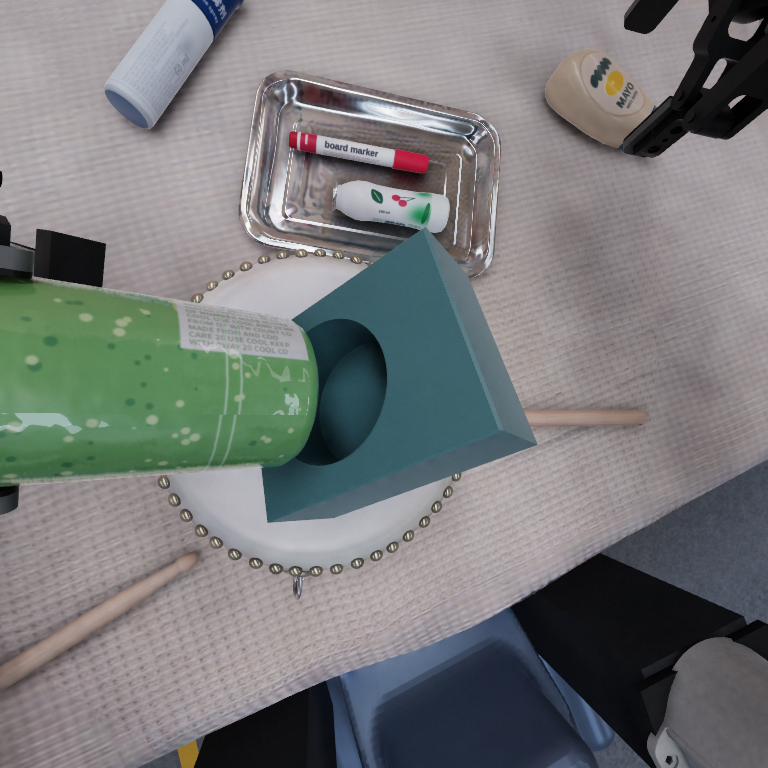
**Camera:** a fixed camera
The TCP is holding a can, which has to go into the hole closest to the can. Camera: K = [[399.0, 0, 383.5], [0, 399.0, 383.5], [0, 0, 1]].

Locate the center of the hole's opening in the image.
(324, 389)
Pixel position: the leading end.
(291, 391)
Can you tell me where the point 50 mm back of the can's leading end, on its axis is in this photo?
(142, 385)
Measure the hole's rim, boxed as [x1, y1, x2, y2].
[272, 318, 386, 465]
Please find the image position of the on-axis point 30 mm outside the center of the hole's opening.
(266, 371)
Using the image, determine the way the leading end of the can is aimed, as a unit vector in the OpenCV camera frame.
[0.80, 0.05, 0.59]
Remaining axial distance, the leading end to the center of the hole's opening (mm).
12.4 mm
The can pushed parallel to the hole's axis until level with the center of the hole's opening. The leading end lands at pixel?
(313, 398)
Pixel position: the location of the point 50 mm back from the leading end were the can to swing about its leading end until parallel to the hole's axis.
(163, 355)
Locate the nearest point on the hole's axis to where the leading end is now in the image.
(302, 382)
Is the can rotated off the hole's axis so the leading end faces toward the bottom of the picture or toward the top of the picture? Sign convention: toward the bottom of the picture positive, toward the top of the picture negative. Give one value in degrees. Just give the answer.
-13
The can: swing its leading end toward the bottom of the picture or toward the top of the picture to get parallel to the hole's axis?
down
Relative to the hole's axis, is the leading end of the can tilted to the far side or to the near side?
near side
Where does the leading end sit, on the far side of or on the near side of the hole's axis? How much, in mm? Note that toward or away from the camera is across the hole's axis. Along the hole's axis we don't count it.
far side, 4.3 mm
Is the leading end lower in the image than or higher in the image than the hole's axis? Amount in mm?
lower, 4.6 mm
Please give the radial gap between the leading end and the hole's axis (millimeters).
6.3 mm
